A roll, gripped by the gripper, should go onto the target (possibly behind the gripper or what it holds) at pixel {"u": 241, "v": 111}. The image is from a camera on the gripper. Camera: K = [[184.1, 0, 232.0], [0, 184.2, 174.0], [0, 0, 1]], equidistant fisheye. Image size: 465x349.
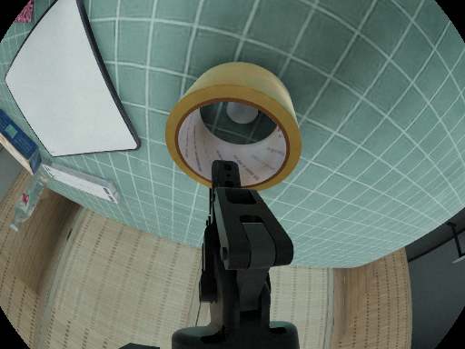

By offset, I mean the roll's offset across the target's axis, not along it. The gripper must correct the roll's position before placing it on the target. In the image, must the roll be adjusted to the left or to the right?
To the right

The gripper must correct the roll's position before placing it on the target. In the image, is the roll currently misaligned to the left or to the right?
To the left

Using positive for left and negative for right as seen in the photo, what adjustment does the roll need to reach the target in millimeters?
-2.0 mm

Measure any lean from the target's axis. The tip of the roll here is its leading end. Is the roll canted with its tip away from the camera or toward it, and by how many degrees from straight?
Tip away from the camera, 2°
